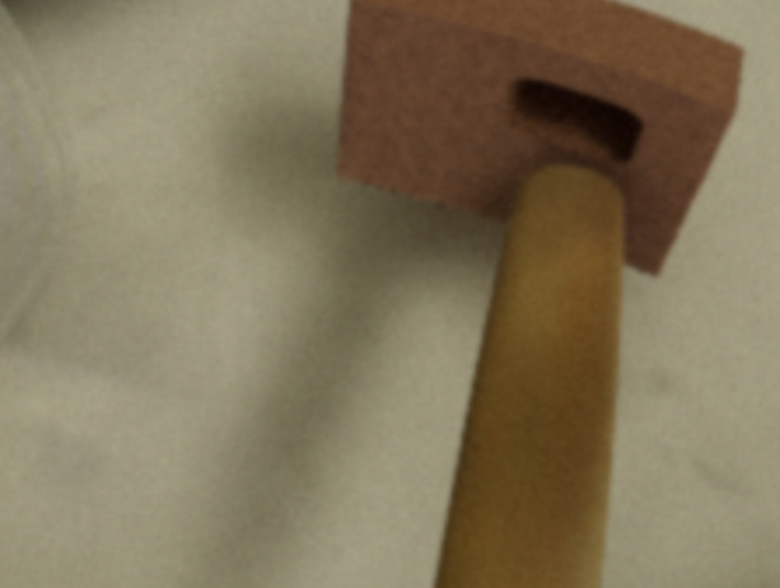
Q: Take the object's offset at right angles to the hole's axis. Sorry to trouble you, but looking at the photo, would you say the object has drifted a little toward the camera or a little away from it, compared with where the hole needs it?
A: away

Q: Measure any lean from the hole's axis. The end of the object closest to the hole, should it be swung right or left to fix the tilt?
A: It should be swung right.

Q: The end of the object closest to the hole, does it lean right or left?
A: It leans left.

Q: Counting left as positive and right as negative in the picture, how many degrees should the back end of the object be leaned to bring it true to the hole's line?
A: 9°

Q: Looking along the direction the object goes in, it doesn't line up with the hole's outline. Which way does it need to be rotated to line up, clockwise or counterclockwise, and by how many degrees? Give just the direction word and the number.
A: clockwise 8

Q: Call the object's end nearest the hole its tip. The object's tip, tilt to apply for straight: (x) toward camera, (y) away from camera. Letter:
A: y

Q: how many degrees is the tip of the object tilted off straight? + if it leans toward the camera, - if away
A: +4°

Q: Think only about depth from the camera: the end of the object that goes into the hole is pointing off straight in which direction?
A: Toward the camera

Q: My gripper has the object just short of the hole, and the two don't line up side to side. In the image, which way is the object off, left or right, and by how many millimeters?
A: Right, 4.6 mm
